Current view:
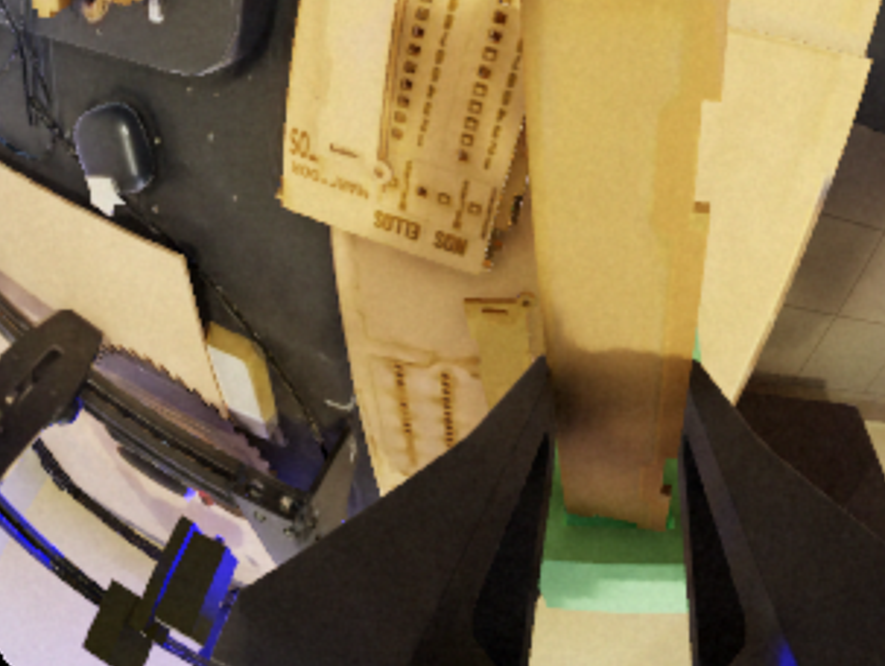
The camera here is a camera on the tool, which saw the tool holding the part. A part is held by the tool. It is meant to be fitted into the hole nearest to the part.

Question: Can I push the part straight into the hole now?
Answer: Not yet. Twist the part 11° counterclockwise, as seen from its rear end. Then guide it straight in.

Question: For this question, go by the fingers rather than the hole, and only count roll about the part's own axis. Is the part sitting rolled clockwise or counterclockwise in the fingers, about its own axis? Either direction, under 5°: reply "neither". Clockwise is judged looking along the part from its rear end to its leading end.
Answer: Clockwise
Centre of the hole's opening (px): (617, 518)
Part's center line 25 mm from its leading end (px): (615, 469)
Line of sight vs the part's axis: 27°
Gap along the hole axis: 0.7 mm
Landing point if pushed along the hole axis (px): (615, 519)
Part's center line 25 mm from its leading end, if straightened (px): (614, 468)
